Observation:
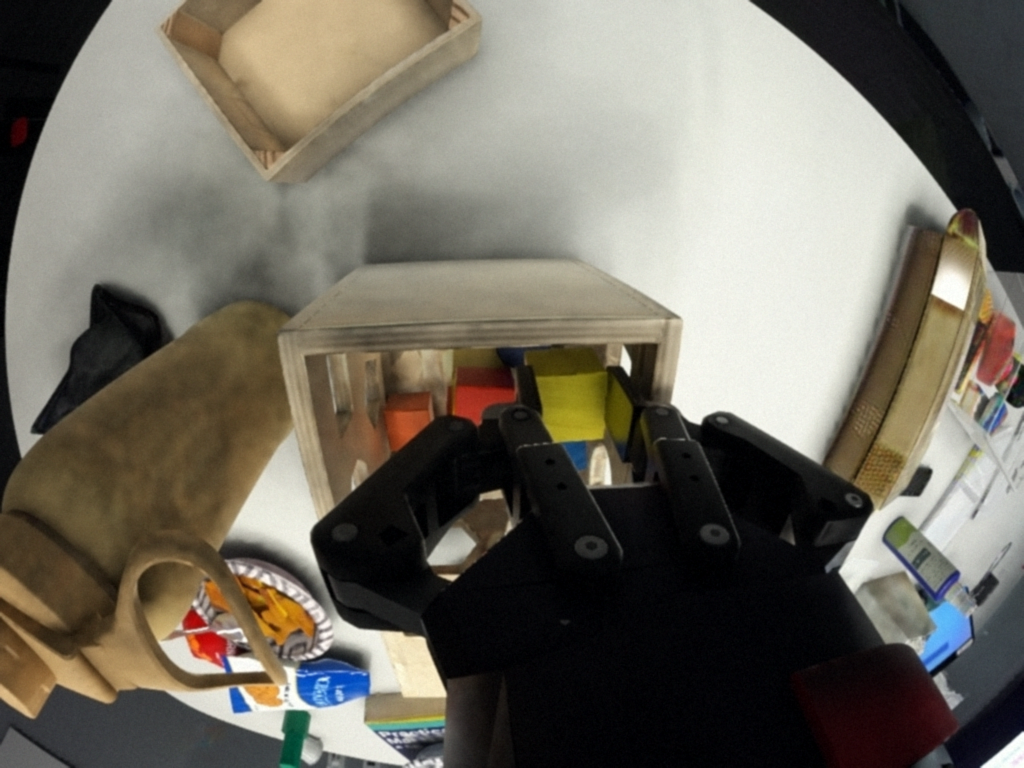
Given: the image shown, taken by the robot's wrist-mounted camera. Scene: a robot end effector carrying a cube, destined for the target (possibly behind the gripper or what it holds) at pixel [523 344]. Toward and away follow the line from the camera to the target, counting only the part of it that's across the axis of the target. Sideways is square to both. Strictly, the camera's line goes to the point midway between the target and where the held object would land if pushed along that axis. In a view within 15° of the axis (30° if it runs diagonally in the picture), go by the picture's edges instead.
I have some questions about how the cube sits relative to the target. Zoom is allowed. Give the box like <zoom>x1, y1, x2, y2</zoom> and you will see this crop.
<zoom>470, 290, 650, 470</zoom>
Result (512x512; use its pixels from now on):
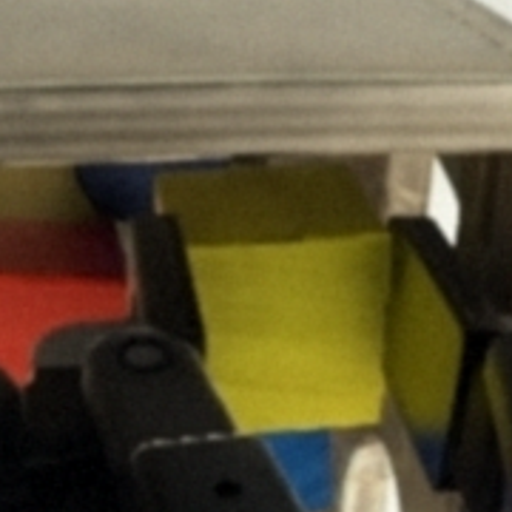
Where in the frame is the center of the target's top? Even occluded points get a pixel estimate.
x=152, y=153
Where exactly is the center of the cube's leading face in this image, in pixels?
x=252, y=255
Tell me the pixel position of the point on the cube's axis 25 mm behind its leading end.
x=277, y=331
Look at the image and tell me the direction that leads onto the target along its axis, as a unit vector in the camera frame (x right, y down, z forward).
[-0.11, -0.40, 0.91]
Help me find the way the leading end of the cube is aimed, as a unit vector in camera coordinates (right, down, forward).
[-0.04, -0.42, 0.91]
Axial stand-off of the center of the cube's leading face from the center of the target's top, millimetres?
38.2 mm
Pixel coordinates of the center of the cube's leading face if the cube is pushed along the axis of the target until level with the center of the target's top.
x=208, y=172
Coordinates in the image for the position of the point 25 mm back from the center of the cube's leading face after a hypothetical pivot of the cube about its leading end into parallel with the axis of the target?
x=290, y=327
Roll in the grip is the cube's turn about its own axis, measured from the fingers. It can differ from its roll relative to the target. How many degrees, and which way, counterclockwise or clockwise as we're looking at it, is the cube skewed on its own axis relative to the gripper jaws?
4 degrees counterclockwise
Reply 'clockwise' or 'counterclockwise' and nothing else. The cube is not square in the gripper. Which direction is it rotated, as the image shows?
counterclockwise
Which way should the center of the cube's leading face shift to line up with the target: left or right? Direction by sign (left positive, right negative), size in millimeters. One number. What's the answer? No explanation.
7.6
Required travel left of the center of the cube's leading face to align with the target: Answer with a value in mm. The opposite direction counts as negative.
7.6
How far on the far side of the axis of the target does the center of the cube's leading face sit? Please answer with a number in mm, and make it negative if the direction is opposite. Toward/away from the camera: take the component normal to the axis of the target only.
7.9
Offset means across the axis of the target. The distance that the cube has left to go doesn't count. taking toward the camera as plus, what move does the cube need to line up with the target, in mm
+7.9 mm
